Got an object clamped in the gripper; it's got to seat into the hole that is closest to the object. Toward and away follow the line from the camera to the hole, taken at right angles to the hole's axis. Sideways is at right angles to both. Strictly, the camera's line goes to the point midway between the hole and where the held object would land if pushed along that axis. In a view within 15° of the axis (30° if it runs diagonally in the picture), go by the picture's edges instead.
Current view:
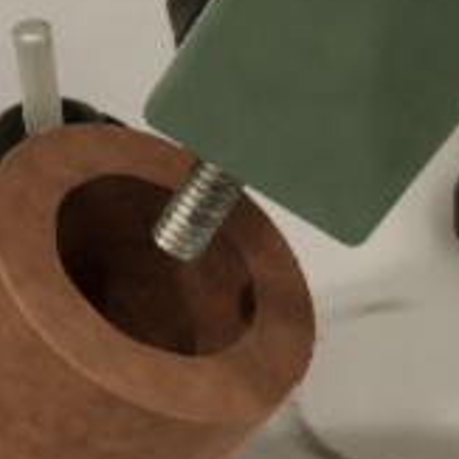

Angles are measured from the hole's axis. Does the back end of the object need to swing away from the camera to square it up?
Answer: No
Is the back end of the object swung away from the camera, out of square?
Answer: Yes
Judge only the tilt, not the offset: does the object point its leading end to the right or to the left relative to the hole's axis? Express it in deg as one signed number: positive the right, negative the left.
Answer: 5
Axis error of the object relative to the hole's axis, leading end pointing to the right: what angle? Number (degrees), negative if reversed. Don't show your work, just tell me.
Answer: 5
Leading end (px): (177, 240)
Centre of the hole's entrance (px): (156, 262)
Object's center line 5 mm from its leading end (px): (199, 205)
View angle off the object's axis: 56°
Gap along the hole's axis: 0.004 m
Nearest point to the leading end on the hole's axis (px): (175, 239)
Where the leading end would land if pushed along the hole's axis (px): (159, 263)
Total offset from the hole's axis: 0.000 m
